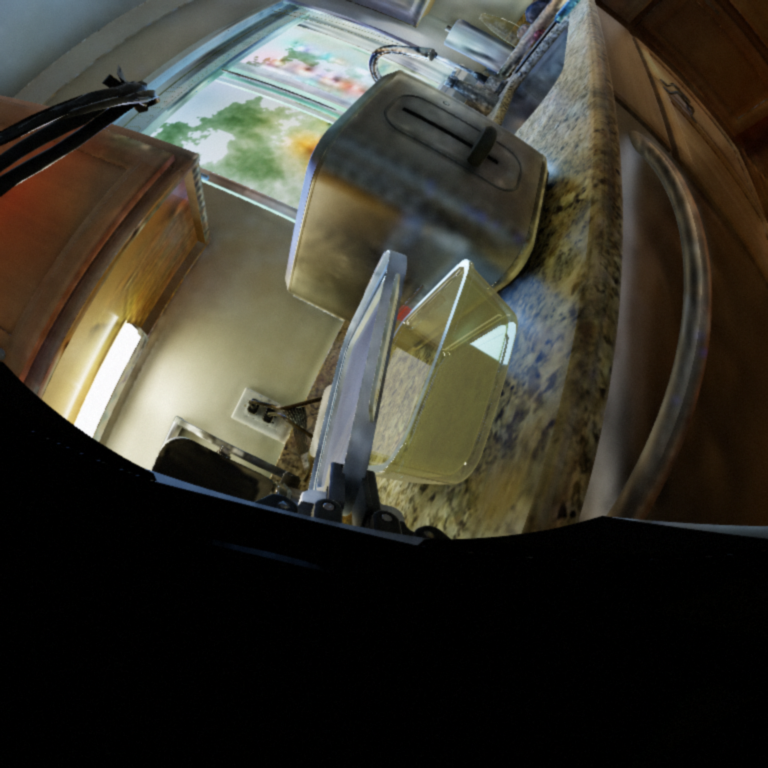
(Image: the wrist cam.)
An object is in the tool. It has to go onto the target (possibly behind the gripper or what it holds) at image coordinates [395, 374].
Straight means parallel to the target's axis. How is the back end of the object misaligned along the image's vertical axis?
Tilted down
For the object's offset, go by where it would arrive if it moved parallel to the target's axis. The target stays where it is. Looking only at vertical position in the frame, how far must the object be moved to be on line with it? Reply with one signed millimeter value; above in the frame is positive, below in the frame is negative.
+29.6 mm
